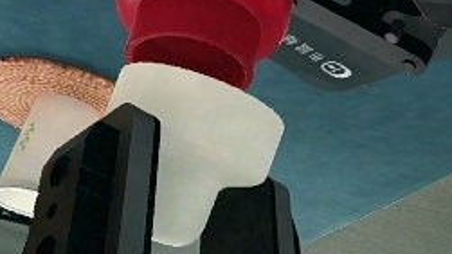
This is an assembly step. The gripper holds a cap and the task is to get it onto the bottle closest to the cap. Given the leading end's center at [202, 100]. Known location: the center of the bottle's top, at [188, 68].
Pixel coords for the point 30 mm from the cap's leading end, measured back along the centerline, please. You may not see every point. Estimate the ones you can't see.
[154, 229]
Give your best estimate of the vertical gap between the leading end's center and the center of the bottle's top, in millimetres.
6.2 mm
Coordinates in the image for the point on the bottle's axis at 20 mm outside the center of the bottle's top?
[169, 149]
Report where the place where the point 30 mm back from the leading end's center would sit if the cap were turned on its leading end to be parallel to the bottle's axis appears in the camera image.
[174, 230]
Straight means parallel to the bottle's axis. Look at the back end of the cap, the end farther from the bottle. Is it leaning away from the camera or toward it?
Away
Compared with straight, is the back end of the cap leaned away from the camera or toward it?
Away from the camera
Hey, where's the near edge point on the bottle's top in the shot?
[195, 34]
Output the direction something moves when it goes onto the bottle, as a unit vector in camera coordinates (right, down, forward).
[0.18, -0.85, 0.50]
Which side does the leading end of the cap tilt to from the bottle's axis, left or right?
Right
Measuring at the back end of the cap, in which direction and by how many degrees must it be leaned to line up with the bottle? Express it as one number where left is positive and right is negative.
-8°
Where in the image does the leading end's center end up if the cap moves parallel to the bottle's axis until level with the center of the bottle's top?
[207, 76]
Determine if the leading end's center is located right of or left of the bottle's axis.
Right
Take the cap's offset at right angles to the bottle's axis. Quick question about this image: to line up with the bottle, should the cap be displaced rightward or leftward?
It should be displaced leftward.
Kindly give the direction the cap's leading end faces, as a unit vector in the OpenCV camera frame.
[0.33, -0.89, 0.32]
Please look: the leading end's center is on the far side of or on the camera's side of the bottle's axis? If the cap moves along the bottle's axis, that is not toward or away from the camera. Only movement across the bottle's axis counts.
Far side
